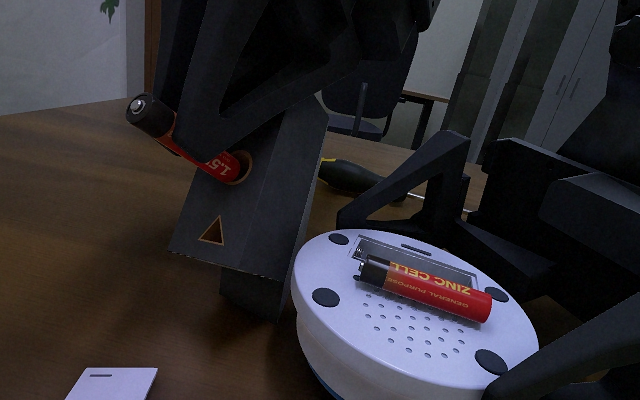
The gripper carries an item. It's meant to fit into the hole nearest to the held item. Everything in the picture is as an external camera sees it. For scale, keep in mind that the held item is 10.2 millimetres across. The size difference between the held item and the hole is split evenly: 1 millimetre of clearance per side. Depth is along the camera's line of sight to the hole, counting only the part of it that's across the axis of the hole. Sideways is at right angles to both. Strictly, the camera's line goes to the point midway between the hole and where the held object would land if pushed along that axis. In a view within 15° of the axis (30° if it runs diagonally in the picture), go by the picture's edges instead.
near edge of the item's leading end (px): [237, 176]
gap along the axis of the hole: 0 mm
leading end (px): [229, 170]

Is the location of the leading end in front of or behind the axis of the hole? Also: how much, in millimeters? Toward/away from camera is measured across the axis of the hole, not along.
1 mm behind
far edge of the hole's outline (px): [226, 160]
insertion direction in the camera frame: [0.38, 0.33, 0.86]
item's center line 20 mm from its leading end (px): [194, 146]
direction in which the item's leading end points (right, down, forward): [0.37, 0.34, 0.86]
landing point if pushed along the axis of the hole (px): [230, 171]
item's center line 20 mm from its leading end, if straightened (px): [193, 146]
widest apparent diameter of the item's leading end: 27 px
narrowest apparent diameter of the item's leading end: 20 px
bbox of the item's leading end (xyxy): [218, 158, 241, 183]
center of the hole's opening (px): [235, 167]
